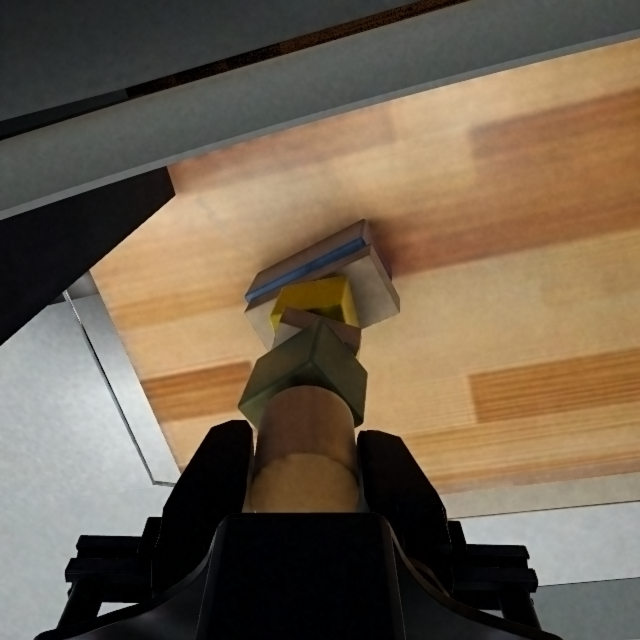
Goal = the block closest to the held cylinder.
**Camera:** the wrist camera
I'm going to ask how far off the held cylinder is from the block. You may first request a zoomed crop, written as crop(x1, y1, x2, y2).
crop(170, 260, 470, 560)
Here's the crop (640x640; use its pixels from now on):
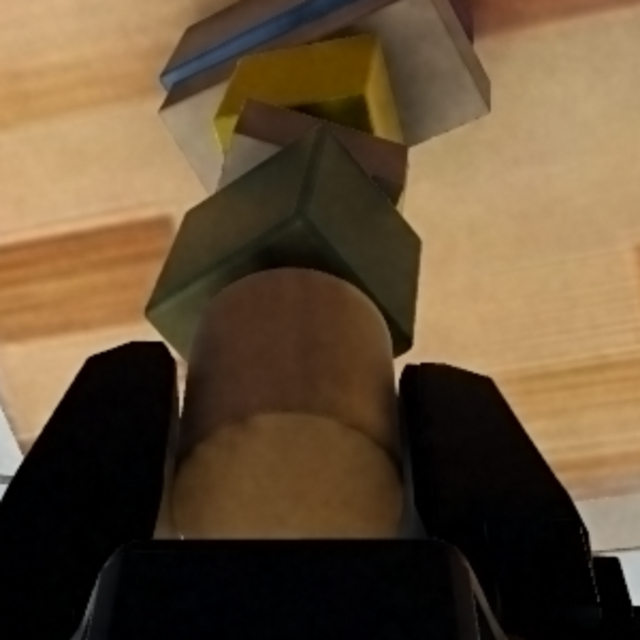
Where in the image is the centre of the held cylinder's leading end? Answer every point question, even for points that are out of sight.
[291, 351]
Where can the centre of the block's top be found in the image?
[276, 333]
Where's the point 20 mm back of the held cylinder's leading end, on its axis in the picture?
[289, 446]
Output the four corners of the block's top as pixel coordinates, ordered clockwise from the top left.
[137, 315], [300, 213], [416, 350], [254, 442]
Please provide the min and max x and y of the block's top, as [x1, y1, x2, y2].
[137, 213, 416, 442]
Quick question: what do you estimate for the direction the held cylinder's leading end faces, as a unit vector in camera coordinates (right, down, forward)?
[-0.01, -0.45, 0.89]
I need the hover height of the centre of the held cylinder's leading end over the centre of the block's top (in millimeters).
7
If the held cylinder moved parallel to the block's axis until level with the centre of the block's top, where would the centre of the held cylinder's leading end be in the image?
[297, 322]
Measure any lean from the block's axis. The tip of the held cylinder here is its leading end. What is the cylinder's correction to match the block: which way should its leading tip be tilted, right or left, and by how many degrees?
Right, 7 degrees
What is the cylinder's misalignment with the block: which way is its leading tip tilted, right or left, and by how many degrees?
Left, 7 degrees
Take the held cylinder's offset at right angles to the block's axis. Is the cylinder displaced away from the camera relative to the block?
No
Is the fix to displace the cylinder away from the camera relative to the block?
Yes
